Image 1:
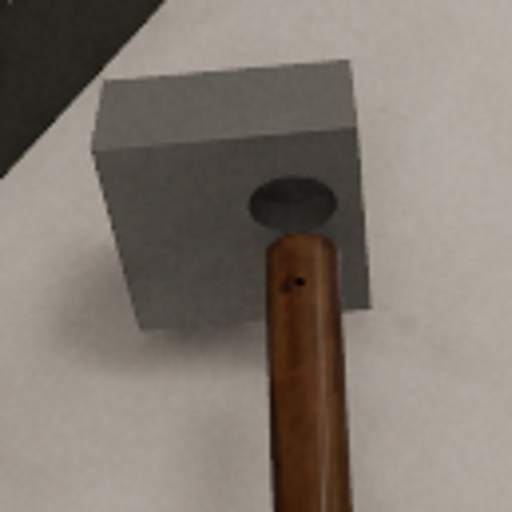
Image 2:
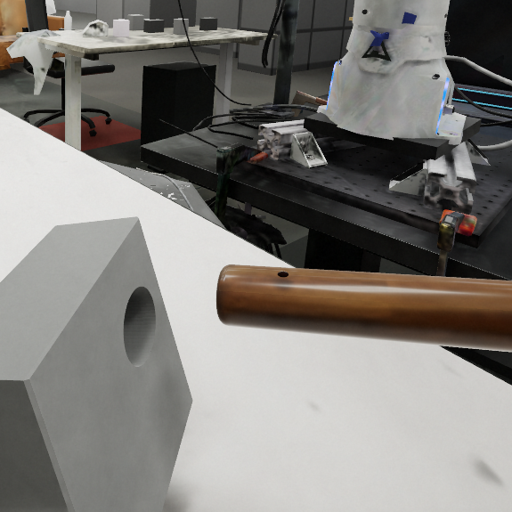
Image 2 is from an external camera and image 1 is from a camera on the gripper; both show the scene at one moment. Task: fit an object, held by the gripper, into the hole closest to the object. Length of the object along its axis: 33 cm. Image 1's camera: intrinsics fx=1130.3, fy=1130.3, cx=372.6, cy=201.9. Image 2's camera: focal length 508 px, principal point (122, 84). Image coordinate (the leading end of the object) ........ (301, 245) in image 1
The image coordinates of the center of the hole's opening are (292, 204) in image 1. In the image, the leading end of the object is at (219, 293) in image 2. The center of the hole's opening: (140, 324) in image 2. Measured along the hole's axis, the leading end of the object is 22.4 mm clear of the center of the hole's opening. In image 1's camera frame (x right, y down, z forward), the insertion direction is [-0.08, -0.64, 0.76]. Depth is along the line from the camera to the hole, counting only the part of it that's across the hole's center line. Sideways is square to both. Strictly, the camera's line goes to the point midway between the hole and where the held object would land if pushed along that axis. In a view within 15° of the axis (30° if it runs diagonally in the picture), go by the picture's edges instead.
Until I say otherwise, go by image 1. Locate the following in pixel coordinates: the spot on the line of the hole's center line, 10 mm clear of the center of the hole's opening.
(293, 232)

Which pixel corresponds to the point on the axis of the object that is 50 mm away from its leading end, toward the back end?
(309, 441)

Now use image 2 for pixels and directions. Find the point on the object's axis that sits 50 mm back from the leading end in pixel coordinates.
(459, 312)

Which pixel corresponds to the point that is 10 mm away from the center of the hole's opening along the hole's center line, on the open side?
(176, 324)

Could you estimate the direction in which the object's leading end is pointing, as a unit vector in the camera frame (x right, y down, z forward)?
[-0.92, 0.08, 0.38]

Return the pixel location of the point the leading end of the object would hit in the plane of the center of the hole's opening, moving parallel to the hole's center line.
(136, 296)

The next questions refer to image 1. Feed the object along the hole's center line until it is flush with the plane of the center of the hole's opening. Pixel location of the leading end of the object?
(298, 182)

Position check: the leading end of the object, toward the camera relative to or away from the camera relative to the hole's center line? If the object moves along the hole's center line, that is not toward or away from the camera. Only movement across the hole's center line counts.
toward

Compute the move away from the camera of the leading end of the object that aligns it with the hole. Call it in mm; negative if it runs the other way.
6.8

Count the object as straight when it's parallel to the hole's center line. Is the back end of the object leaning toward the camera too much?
No

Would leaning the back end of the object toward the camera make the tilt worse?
No

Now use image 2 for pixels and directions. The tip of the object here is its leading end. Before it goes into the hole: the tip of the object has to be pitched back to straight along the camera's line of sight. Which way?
Away from the lens

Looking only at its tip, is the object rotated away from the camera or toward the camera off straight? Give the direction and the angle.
Toward the camera, 4°
